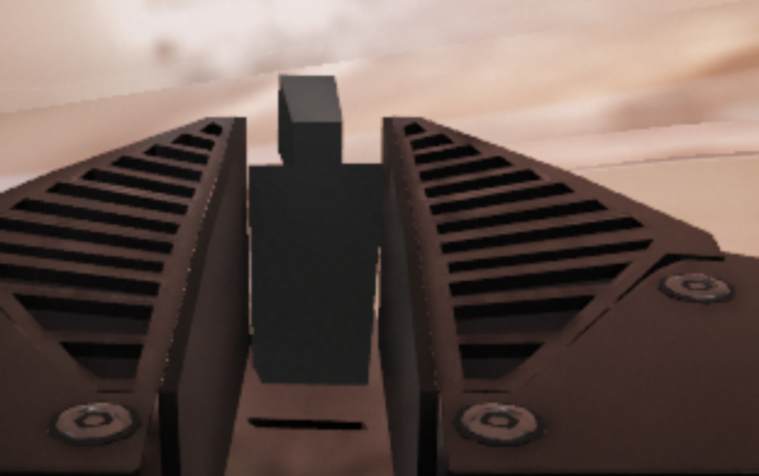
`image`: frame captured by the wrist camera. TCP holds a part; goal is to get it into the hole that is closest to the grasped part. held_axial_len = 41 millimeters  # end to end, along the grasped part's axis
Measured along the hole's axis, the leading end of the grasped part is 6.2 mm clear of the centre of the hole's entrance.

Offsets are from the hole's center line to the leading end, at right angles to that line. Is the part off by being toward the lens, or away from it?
Toward the lens, 2 mm.

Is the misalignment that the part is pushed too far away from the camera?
No

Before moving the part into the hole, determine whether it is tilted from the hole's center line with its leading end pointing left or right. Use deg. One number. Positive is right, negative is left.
-1

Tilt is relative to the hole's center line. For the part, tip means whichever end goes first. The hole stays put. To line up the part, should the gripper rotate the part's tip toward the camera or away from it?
Rotate the tip 13° toward the camera.

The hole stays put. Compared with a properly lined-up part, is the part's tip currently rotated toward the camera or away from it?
The tip is rotated 13° away from the camera.

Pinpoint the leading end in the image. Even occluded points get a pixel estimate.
(311, 386)

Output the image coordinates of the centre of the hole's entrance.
(307, 424)

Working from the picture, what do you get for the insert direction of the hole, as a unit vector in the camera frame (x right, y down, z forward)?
[0.00, 0.92, 0.40]

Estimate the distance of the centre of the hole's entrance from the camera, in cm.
16.0 cm

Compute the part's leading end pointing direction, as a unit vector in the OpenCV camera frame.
[-0.01, 0.80, 0.60]

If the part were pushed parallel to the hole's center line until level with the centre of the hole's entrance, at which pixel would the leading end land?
(311, 431)

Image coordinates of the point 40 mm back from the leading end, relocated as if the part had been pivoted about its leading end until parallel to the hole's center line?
(310, 59)
